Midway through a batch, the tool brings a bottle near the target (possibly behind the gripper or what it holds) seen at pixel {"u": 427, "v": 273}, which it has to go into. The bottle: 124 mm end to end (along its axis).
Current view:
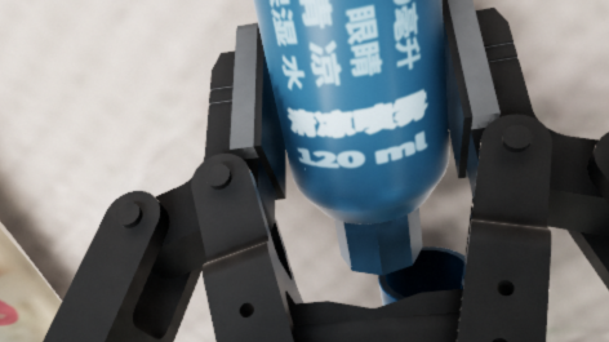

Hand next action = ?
Move the bottle 12.2 mm to the right and 3.0 mm further from the camera. Then push it straight in.
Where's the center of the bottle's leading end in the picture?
(381, 251)
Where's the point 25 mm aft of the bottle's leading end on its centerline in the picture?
(370, 170)
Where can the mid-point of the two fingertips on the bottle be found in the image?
(355, 52)
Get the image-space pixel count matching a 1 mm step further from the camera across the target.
2.1
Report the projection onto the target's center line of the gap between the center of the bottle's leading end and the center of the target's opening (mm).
11.0
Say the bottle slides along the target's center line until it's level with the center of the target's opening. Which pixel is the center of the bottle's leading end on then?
(384, 282)
